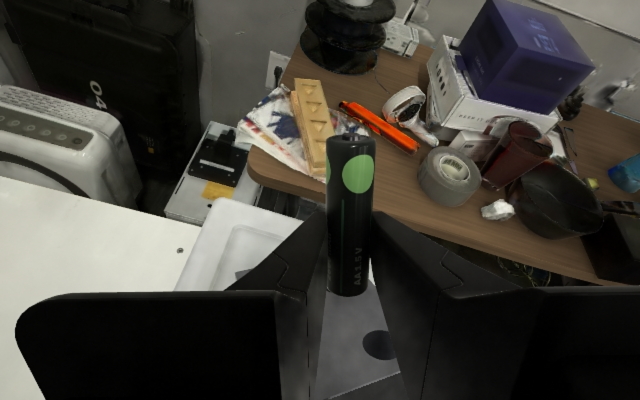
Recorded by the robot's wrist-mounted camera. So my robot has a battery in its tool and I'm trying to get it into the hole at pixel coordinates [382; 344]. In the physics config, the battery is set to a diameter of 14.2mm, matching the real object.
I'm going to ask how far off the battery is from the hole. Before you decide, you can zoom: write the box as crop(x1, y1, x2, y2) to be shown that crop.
crop(130, 50, 480, 400)
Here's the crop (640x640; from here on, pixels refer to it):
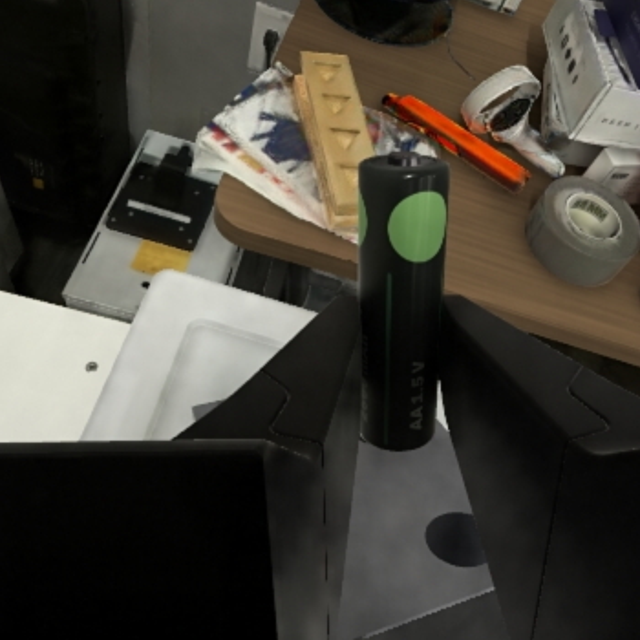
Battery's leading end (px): [396, 429]
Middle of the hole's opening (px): [461, 538]
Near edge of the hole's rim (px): [461, 567]
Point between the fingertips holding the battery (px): [391, 324]
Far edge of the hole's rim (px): [460, 512]
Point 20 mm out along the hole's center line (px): [467, 459]
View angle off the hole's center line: 46.0°

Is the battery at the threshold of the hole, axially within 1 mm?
No
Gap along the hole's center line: 30.4 mm
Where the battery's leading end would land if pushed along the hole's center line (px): [393, 555]
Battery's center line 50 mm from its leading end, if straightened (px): [402, 157]
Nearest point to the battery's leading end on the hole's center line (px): [470, 414]

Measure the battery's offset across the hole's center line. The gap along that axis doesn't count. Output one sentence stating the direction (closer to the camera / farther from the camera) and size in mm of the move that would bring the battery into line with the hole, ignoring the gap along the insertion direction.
Move it 6.6 mm farther from the camera.

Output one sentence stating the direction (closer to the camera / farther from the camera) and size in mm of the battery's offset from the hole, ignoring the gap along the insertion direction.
The battery is 6.6 mm closer to the camera.

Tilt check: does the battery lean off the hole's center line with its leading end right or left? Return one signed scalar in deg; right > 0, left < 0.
-0.2

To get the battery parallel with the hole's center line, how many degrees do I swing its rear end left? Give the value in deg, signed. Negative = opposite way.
0.2
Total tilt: 0.3°
